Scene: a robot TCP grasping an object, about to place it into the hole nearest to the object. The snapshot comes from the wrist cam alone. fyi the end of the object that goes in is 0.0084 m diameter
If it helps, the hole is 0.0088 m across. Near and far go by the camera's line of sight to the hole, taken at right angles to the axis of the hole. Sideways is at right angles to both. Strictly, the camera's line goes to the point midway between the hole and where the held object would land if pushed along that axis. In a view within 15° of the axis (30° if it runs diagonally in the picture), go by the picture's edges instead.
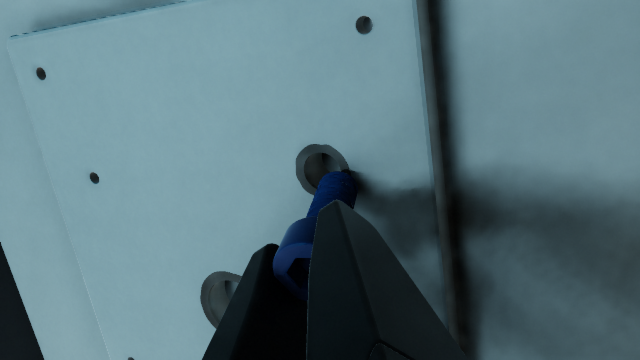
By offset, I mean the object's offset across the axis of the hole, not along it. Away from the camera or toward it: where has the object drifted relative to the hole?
Toward it
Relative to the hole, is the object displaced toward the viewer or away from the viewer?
Toward the viewer
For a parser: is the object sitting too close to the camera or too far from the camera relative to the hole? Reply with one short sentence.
It is too close to the camera.
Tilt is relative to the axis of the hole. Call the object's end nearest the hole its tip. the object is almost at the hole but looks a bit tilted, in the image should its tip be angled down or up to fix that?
its tip should be angled down.
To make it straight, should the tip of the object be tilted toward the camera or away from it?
The tip should be tilted 2° toward the camera.
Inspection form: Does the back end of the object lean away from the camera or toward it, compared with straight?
The back end leans 2° toward the camera.
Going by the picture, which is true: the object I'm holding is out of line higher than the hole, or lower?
lower
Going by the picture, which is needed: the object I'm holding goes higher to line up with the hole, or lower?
higher
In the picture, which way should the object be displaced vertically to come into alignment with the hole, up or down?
Up
